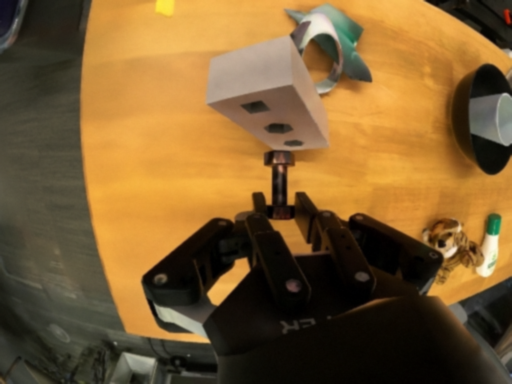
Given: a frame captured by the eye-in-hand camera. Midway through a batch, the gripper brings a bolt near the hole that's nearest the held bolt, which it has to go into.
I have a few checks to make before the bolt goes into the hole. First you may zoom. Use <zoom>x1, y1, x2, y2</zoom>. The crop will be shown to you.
<zoom>220, 80, 370, 230</zoom>
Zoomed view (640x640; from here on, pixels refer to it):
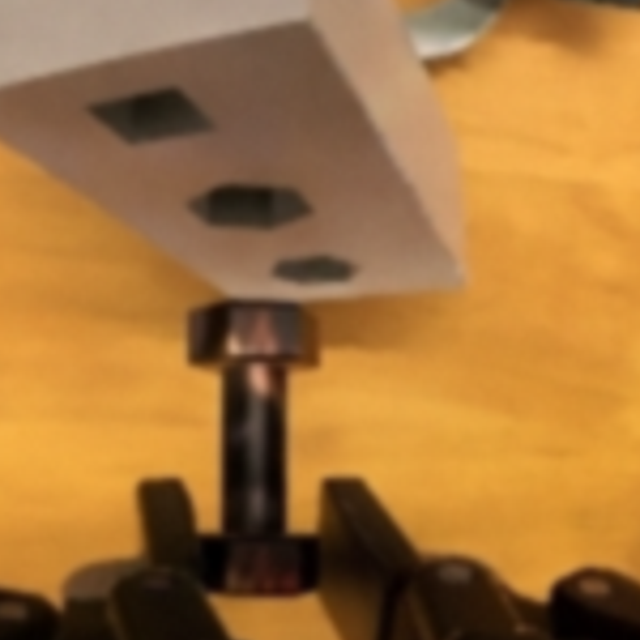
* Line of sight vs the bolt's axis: 79°
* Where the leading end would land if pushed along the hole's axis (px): (253, 207)
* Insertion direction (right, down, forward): [0.02, -0.99, 0.10]
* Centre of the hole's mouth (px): (249, 208)
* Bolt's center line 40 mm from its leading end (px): (253, 543)
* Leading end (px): (254, 307)
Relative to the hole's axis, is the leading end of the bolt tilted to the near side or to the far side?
Near side
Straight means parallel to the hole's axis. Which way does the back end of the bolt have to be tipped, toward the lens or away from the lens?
Toward the lens
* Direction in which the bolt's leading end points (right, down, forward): [0.01, -1.00, 0.02]
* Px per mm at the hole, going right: 5.7
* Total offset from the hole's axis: 1 mm
